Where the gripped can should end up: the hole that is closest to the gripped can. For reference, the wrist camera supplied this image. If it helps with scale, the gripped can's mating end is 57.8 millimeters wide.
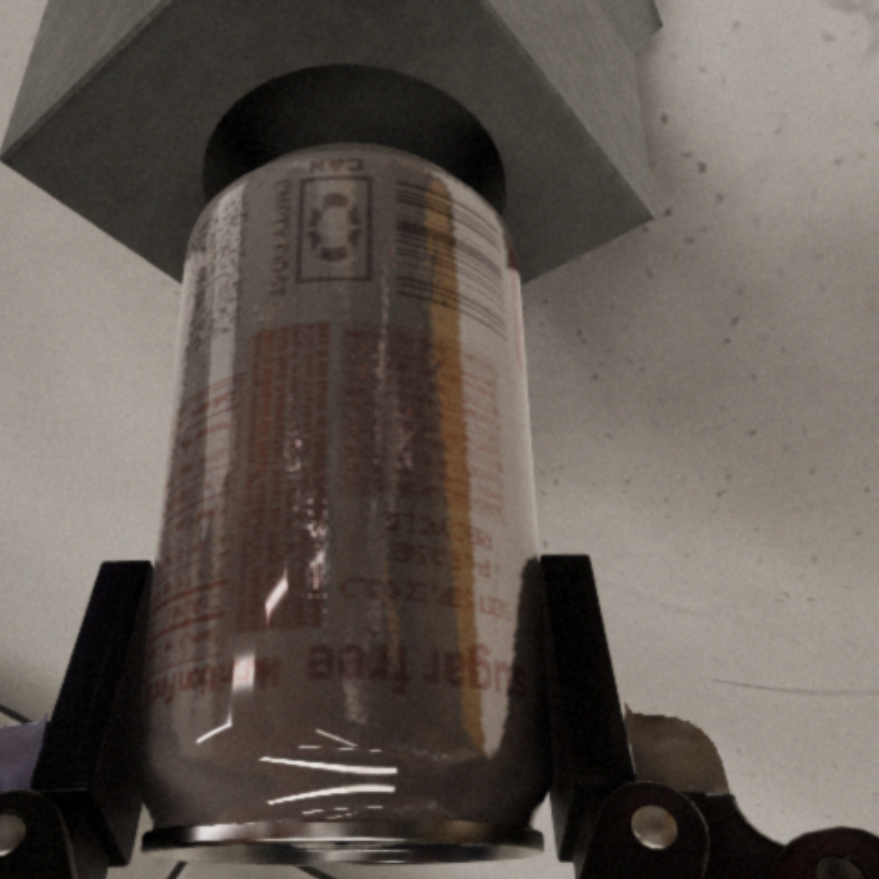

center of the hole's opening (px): [355, 199]
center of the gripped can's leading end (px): [354, 238]
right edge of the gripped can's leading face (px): [483, 246]
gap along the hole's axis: 17 mm
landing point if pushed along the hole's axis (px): [358, 172]
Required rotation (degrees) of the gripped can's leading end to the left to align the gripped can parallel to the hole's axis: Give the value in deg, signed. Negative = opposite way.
-2
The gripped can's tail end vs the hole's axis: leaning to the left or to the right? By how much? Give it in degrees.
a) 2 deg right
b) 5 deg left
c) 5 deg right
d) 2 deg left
a
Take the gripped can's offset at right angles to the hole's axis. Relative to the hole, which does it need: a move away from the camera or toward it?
away
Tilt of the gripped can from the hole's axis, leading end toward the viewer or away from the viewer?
toward
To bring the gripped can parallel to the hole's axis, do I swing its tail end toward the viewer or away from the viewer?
toward
